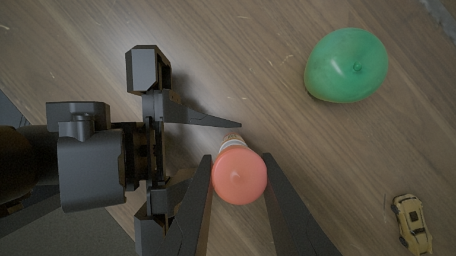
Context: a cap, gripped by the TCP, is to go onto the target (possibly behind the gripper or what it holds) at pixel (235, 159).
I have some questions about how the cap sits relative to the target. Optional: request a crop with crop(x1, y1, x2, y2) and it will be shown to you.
crop(190, 130, 290, 230)
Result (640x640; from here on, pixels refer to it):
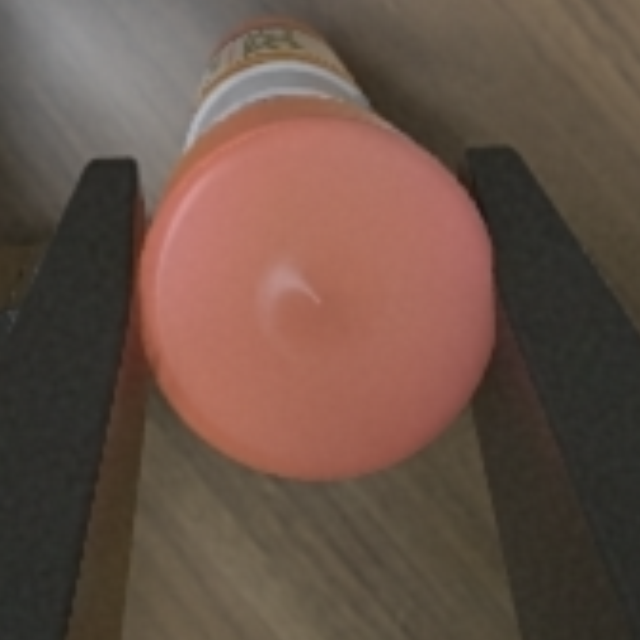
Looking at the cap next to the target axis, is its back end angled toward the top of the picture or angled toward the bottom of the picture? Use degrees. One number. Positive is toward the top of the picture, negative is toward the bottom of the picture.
5
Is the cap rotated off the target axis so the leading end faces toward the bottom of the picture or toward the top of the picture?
down
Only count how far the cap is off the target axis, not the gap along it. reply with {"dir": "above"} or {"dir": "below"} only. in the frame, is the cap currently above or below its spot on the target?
{"dir": "above"}
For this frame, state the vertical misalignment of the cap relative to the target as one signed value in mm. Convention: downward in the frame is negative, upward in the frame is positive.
+1.7 mm
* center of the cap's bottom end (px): [302, 242]
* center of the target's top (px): [290, 191]
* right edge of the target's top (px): [396, 191]
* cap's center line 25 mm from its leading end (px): [319, 301]
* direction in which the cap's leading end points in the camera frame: [0.00, 0.03, 1.00]
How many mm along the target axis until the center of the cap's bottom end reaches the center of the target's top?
Can't tell exactly when looking along the axis: probably 23 to 39 mm. A look from the side would help.
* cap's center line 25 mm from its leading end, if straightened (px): [317, 329]
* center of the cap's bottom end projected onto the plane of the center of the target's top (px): [290, 176]
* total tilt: 5°
